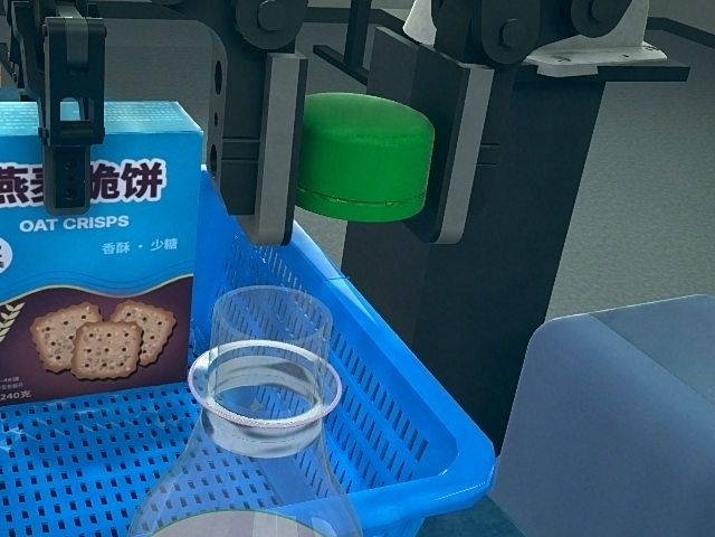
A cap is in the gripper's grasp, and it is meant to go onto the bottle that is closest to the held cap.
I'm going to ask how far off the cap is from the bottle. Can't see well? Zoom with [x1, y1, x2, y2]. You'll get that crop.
[190, 130, 560, 500]
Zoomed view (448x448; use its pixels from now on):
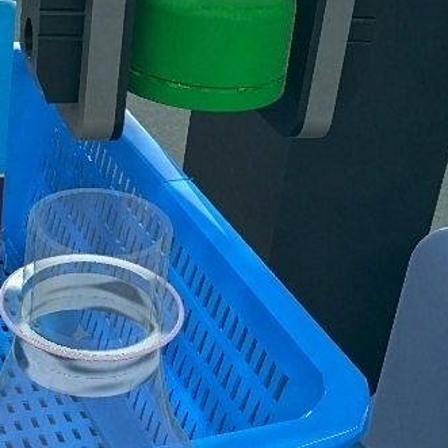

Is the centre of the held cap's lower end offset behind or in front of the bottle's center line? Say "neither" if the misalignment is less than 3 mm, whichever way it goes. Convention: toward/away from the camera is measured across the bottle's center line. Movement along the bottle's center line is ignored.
behind

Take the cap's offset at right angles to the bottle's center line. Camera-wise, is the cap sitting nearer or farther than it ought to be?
farther

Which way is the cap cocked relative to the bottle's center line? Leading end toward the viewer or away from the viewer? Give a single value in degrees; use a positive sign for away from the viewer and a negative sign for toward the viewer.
-1.0
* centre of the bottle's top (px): (101, 222)
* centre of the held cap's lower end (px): (194, 75)
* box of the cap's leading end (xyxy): [103, 43, 283, 112]
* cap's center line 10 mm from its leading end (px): (202, 19)
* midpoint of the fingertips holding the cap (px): (193, 84)
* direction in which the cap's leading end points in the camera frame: [-0.14, 0.90, 0.42]
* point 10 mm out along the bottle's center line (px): (106, 170)
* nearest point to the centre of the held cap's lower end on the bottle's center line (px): (116, 84)
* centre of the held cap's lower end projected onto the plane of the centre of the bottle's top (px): (175, 209)
